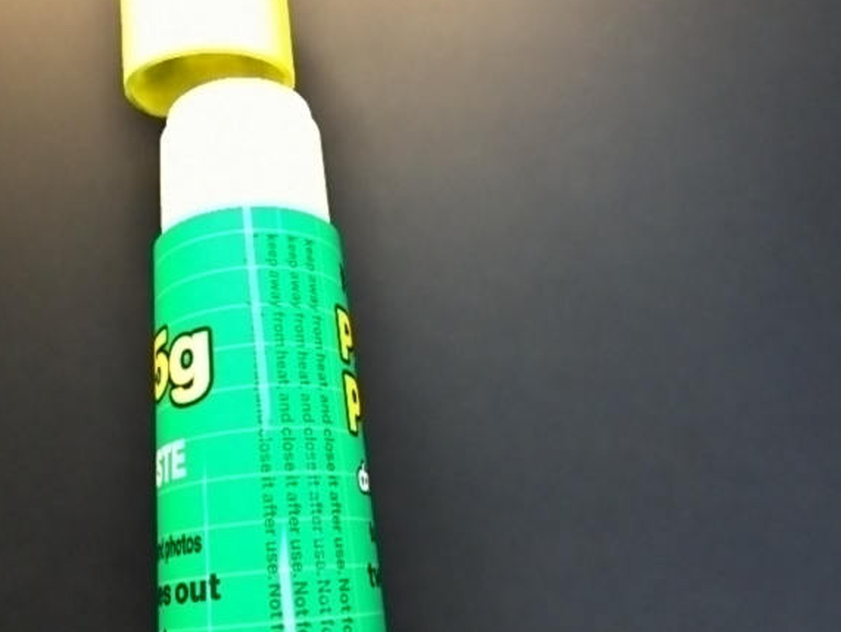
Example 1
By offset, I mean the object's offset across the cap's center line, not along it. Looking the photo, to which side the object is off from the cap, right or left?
Right
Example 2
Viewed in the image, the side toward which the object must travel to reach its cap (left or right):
Left
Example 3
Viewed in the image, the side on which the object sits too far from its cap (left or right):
Right
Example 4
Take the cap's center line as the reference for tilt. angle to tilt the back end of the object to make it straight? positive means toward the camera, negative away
-12°
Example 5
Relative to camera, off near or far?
Near
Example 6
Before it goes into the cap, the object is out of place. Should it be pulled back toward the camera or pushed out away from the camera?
Pushed out
